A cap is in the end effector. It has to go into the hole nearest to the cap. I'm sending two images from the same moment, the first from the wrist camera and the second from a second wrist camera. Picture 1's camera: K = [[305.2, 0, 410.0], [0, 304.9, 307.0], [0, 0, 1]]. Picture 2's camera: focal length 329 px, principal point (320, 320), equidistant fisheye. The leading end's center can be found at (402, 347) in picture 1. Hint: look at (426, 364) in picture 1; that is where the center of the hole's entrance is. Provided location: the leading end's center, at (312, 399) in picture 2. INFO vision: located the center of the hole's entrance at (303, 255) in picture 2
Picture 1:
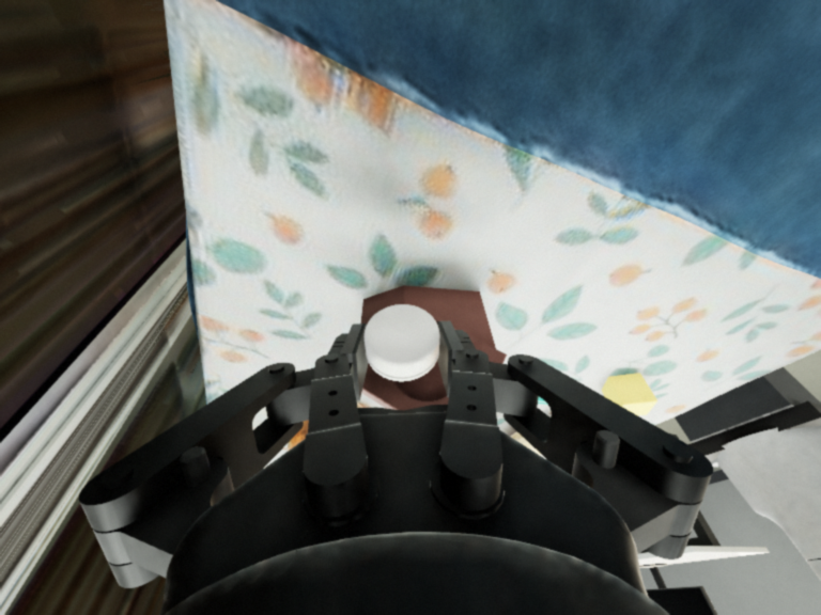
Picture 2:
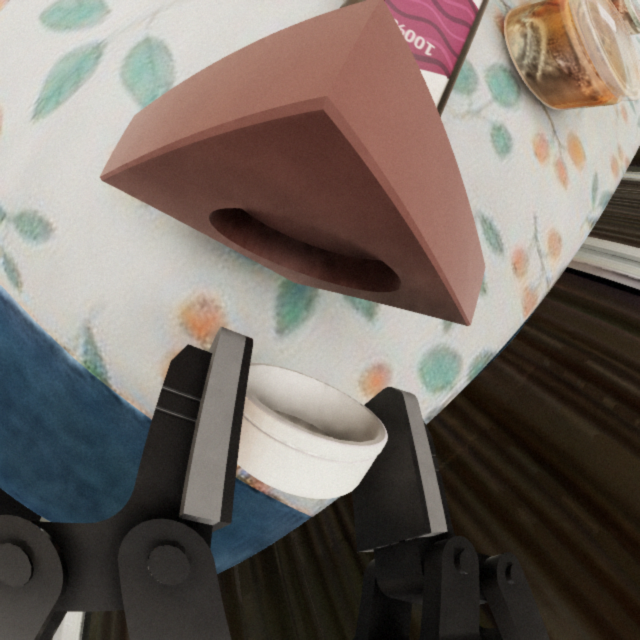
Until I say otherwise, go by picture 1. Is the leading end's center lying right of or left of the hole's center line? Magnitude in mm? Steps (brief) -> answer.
Leading end at (402, 347), hole at (426, 364)
Gap along the axis ≈ 28.8 mm
Pushed straight in, it lands at (404, 366)
Its miss has a component of 21.9 px left
Scale that way ≈ 1.69 px/mm
Offset = 21.9 / 1.69 = 13.0 mm
So: Left, 13.0 mm
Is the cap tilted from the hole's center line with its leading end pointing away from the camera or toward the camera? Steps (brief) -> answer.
Leading end at (402, 347)
10 mm back along its center line: (402, 336)
If it were straight, that would be at (401, 339)
The difference has a component of 3.1 px away from the camera
At about 1.89 px/mm, that's 3.1 / 1.89 = 1.6 mm
Its back end leans asin(1.6 / 10) = 9° that way, so its leading end points toward the camera
So: Toward
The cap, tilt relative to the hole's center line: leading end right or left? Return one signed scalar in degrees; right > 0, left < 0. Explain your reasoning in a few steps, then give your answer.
Leading end at (402, 347)
10 mm back along its center line: (402, 336)
If it were straight, that would be at (401, 339)
The difference has a component of 0.1 px right
At about 2.06 px/mm, that's 0.1 / 2.06 = 0.0 mm
Its back end leans asin(0.0 / 10) = 0° that way
So: 0
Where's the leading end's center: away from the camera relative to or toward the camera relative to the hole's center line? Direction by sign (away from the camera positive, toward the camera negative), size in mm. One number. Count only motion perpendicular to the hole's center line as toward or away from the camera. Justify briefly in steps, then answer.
Picture 1: leading end at (402, 347), hole at (426, 364)
Picture 2: leading end at (312, 399), hole at (303, 255)
Let g be the gap along the axis, d the offset away from picture 1's camera, and s the offset to the right in picture 1
s ≈ -13.0 mm
In picture 1 it looks 7.2 mm out along the axis: 0.33 g + 0.94 d + 0.1 s = 7.2
In picture 2 it looks 28.7 mm out along the axis: 0.98 g + 0.21 d - 0.07 s = 28.7
Solving: g = 28.6 mm, d = -1.0 mm
So: -1.0
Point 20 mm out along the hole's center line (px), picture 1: (427, 351)
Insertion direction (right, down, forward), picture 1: [0.02, 0.50, 0.87]
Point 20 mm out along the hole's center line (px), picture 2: (271, 344)
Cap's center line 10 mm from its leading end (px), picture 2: (295, 436)
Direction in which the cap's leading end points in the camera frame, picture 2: [0.40, -0.91, -0.09]
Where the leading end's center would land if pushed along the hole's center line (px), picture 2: (355, 278)
